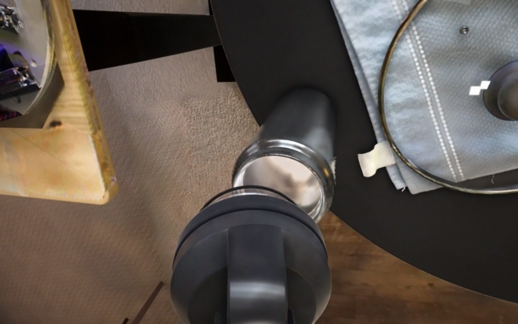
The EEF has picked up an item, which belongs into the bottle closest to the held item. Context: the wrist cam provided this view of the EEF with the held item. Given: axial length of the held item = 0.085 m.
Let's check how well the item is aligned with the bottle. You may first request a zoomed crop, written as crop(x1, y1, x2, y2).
crop(140, 14, 450, 324)
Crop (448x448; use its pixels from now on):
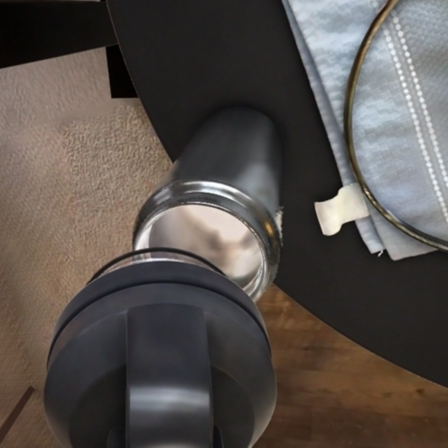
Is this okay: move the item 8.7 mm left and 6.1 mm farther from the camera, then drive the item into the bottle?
No. That move goes the wrong way. Tilt the item's rear end 14° left and 6° farther from the camera, pivoting on its leading end. Shift the item 8.7 mm right and 6.1 mm farther from the camera. Then slide it straight in.
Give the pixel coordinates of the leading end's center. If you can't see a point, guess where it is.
(158, 319)
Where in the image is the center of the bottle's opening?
(198, 266)
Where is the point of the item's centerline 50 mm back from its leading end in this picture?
(162, 414)
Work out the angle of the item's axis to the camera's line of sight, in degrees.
35°
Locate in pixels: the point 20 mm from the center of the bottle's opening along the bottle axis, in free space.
(191, 286)
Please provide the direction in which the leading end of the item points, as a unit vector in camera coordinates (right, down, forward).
[-0.05, -0.38, 0.92]
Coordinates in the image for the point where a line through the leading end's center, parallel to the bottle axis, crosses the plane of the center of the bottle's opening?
(186, 251)
